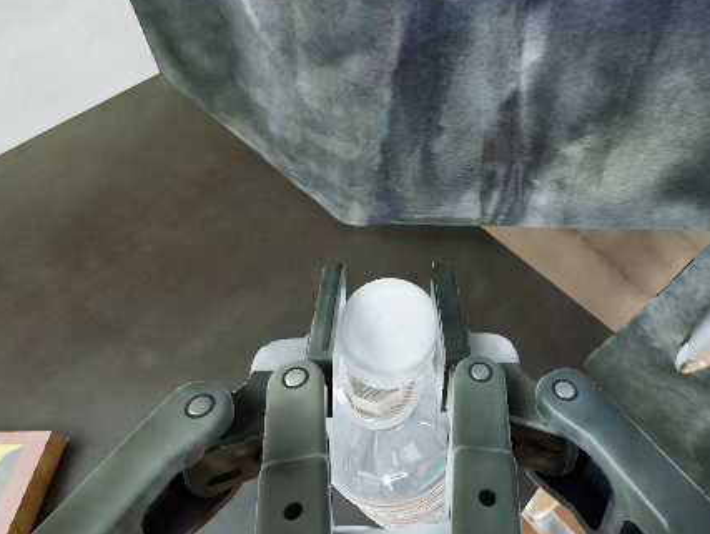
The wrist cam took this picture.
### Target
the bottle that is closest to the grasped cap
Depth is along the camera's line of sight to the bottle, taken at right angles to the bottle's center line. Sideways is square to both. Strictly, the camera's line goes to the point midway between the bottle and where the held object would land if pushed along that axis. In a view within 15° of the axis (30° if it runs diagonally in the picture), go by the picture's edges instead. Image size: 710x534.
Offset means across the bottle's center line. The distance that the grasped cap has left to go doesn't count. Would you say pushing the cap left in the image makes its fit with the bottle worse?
No
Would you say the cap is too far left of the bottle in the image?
No
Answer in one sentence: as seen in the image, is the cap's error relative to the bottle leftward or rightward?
Its error is rightward.
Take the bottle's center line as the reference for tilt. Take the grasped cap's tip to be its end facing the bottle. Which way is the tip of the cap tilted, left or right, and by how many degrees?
Left, 7.0 degrees
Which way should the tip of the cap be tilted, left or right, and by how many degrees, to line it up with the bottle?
Right, 7.0 degrees
